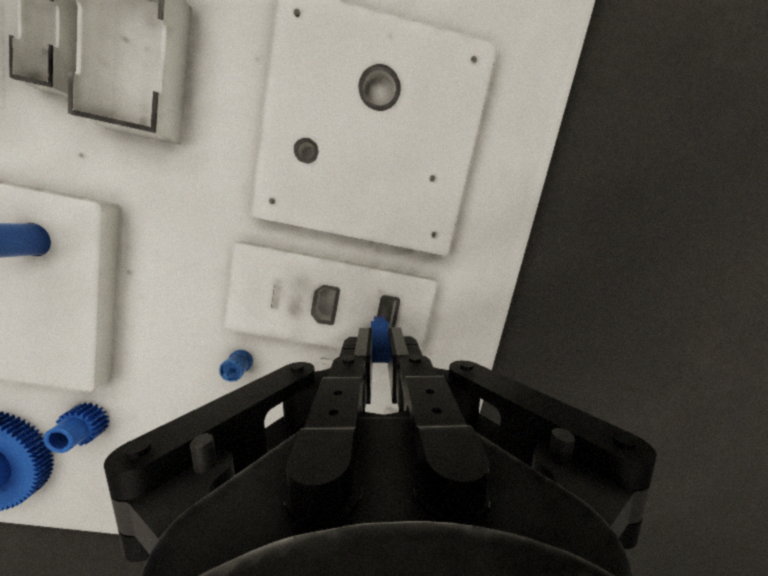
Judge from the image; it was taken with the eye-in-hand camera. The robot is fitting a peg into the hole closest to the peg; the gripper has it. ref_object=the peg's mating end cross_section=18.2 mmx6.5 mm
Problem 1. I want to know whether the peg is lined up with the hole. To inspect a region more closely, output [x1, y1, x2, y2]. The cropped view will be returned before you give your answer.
[330, 280, 430, 380]
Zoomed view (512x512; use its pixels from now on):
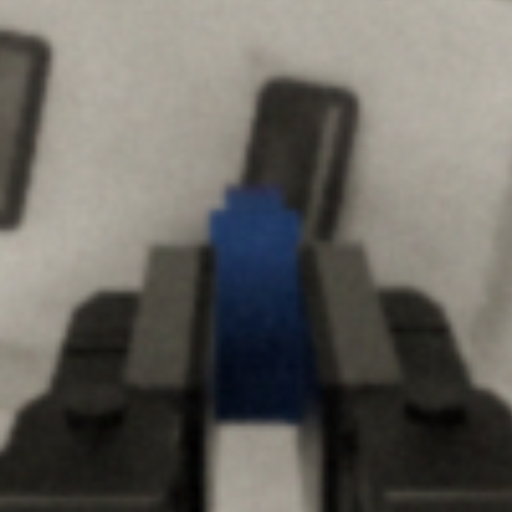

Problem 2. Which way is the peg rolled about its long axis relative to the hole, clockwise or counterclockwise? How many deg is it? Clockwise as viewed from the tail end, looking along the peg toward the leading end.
Counterclockwise, 11°

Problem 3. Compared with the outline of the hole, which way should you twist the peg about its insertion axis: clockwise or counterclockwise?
Twist it clockwise.

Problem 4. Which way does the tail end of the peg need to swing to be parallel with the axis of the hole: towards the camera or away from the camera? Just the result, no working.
Towards

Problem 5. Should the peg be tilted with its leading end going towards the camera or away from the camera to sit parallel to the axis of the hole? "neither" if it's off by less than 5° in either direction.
Away

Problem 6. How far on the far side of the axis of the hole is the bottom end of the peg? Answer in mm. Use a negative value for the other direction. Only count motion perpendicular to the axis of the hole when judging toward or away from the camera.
6.8

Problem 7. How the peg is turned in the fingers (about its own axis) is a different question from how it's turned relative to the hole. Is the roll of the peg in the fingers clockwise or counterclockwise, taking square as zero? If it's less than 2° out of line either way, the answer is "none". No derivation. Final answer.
none

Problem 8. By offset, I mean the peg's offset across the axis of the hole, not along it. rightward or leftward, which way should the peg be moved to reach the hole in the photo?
rightward

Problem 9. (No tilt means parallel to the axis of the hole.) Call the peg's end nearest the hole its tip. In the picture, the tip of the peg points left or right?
right

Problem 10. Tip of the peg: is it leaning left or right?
Right.

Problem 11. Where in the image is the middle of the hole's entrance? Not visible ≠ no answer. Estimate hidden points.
x=292, y=183

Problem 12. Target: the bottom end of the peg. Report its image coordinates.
x=253, y=258

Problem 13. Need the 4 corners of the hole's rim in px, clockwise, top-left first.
x=277, y=96, x=342, y=108, x=307, y=268, x=244, y=257

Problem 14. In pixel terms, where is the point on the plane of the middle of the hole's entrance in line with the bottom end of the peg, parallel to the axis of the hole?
x=251, y=248

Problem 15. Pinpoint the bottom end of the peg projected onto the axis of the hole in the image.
x=295, y=192
